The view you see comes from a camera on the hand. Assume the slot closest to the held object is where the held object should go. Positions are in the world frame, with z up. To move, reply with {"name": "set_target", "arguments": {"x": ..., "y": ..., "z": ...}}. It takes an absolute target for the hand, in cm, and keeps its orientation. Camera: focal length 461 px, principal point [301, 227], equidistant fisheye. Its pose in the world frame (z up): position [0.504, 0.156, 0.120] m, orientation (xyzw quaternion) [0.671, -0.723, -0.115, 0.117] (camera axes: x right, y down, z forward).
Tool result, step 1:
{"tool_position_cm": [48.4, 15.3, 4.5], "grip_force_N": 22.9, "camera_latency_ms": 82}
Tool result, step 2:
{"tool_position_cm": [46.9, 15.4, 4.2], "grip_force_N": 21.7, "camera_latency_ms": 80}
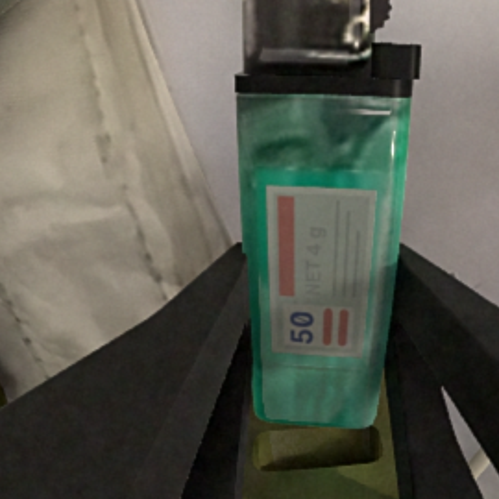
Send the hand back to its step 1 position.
{"name": "set_target", "arguments": {"x": 48.4, "y": 15.3, "z": 4.5}}
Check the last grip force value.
21.7 N
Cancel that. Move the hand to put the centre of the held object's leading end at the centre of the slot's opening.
{"name": "set_target", "arguments": {"x": 46.4, "y": 15.4, "z": 4.9}}
